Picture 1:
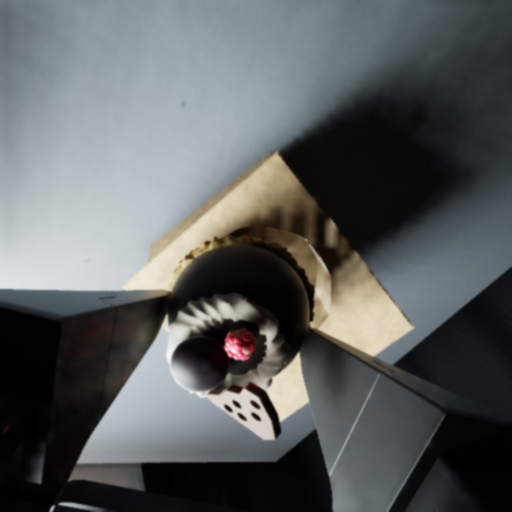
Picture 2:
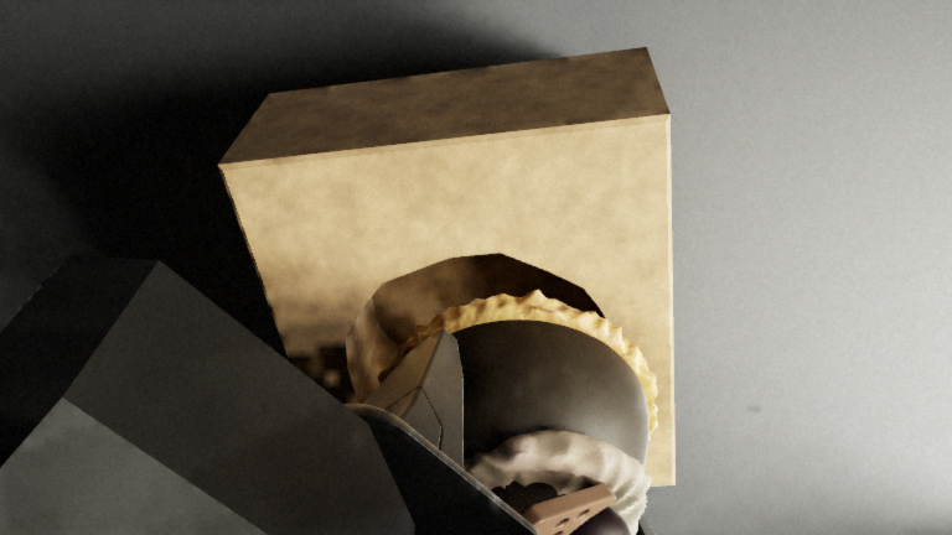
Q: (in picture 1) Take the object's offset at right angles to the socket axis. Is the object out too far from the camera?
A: Yes
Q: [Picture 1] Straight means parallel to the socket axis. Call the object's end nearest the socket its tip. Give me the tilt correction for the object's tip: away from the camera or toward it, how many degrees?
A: Away from the camera, 2°
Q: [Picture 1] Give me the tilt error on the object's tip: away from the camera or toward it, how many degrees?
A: Toward the camera, 2°
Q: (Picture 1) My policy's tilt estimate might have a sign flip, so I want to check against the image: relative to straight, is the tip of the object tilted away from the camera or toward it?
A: The tip is tilted toward the camera.
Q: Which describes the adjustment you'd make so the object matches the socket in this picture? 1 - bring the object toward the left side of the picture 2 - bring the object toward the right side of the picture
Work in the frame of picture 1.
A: 2
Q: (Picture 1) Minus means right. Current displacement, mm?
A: 9.4 mm
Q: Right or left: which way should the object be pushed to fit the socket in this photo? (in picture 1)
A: It should be pushed to the right.
